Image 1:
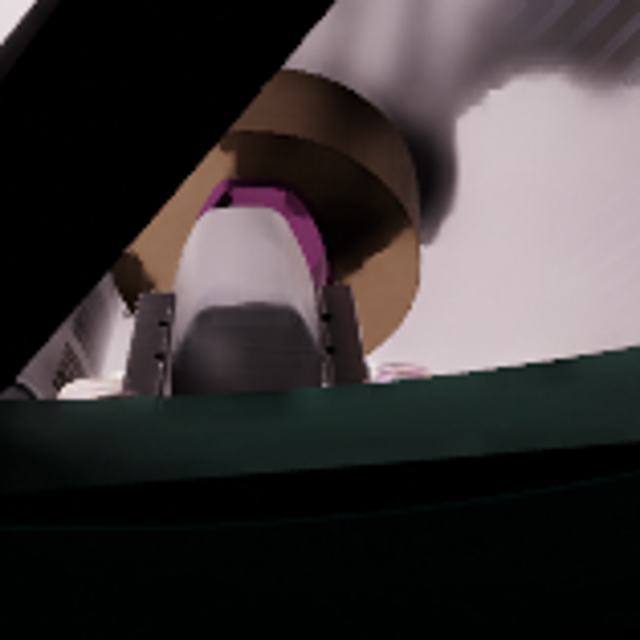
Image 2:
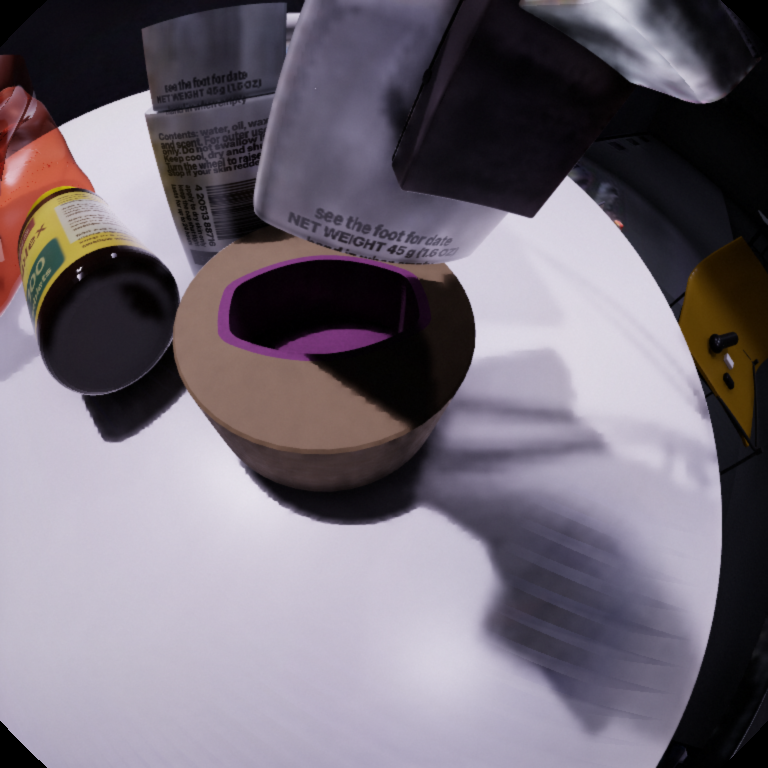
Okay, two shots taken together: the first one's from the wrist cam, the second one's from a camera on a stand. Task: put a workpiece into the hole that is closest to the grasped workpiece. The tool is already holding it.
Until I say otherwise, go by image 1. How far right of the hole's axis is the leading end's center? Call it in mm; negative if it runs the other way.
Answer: -2.7
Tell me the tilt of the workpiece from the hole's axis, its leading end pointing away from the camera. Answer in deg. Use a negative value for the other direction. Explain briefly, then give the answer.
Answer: Leading end at (243, 304)
30 mm back along its center line: (247, 372)
If it were straight, that would be at (225, 399)
The difference has a component of 26.8 px closer to the camera
At about 3.58 px/mm, that's 26.8 / 3.58 = 7.5 mm
Its rear end leans asin(7.5 / 30) = 14° that way, so its leading end points farther from the camera
=> 14
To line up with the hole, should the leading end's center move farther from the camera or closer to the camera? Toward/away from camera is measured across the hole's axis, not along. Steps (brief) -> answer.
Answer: Image 1: leading end at (243, 304), hole at (261, 268)
Image 2: leading end at (372, 206), hole at (323, 300)
Let g be the gap along the axis, d the offset away from image 1's camera, and s the offset to the right in image 1
s ≈ -2.7 mm
In image 1 it looks 8.7 mm out along the axis: 0.61 g + 0.79 d + 0.01 s = 8.7
In image 2 it looks 9.6 mm across the axis (right is positive): -0.99 d - 0.11 s = 9.6
Solving: g = 26.5 mm, d = -9.4 mm
=> farther
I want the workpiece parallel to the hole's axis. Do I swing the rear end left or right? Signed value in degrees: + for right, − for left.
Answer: -6
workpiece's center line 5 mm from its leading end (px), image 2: (381, 188)
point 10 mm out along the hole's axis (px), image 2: (323, 270)
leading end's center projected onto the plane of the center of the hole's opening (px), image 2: (361, 295)
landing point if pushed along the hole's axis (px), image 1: (256, 236)
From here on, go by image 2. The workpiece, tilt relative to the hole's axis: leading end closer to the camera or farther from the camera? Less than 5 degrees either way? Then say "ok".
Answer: farther
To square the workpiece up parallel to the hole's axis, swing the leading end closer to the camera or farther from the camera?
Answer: closer
